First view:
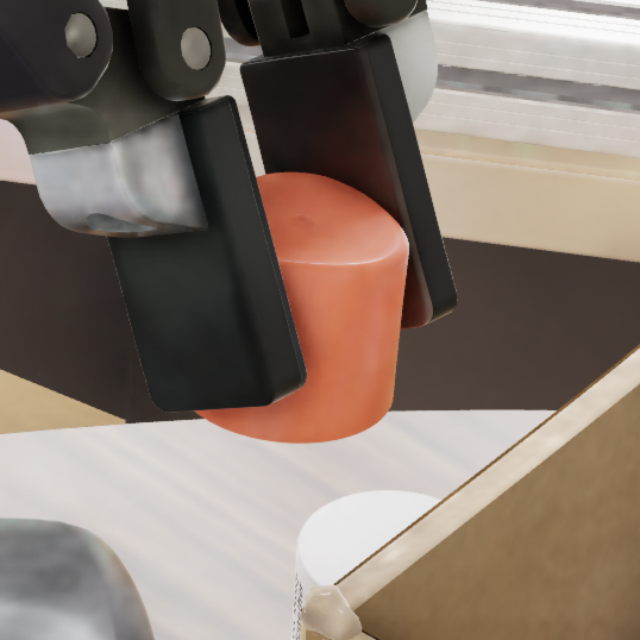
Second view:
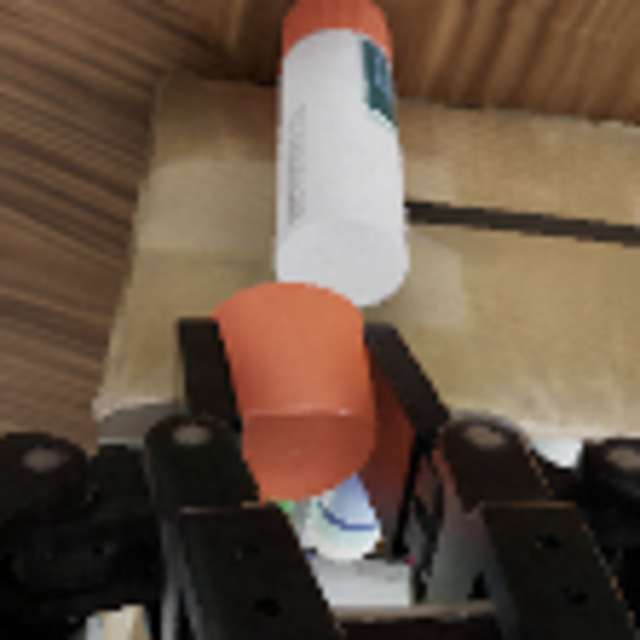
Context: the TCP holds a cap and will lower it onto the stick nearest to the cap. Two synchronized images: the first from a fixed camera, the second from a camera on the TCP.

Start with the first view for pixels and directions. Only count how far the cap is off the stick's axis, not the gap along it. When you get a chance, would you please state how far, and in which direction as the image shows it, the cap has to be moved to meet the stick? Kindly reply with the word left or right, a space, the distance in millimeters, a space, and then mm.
right 16 mm
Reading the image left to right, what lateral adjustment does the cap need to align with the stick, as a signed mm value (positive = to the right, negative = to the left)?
+16 mm
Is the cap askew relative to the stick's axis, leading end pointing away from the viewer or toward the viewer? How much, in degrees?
Toward, 6°
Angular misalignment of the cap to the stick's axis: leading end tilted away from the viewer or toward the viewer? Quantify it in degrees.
Toward, 6°
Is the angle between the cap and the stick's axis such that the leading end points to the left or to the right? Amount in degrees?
Left, 2°
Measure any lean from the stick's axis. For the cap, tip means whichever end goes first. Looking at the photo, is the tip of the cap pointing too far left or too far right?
It's pointing too far left.
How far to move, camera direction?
3 mm away from the camera.
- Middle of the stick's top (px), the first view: (395, 549)
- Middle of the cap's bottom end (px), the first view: (284, 388)
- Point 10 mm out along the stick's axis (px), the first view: (400, 489)
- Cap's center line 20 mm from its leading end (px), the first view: (298, 251)
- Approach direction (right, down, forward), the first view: [-0.01, 0.82, 0.57]
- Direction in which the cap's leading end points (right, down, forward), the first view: [-0.06, 0.87, 0.49]
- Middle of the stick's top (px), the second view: (341, 266)
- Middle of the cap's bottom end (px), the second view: (283, 336)
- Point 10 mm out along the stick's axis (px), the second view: (342, 305)
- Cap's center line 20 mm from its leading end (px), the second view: (291, 434)
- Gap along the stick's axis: 28 mm
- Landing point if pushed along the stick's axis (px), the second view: (287, 220)
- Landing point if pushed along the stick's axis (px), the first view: (275, 556)
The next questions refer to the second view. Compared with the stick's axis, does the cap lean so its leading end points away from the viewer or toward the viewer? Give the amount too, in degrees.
Away, 1°
